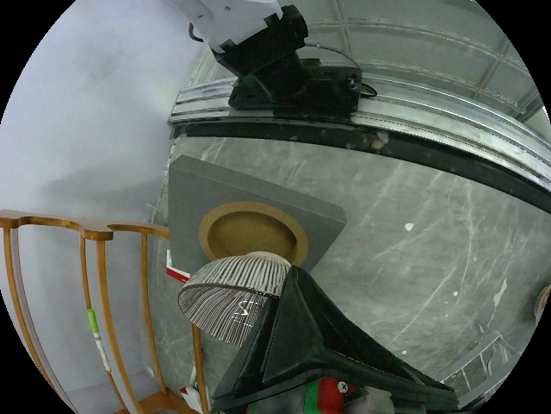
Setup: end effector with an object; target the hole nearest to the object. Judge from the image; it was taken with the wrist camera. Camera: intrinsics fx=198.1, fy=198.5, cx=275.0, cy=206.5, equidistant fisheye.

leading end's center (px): (266, 270)
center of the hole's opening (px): (251, 248)
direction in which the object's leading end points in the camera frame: [0.16, -0.53, 0.83]
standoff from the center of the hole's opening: 3 mm
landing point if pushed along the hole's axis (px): (266, 267)
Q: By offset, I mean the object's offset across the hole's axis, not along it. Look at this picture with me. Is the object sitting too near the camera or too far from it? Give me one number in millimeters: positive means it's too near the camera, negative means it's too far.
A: -23 mm
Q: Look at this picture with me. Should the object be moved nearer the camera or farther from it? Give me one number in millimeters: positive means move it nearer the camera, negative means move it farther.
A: +23 mm
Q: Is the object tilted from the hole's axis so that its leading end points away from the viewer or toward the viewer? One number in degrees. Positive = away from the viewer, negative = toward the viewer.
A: 2
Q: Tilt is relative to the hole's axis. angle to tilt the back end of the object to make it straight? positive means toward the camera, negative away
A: -2°
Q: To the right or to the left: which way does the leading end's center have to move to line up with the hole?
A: left
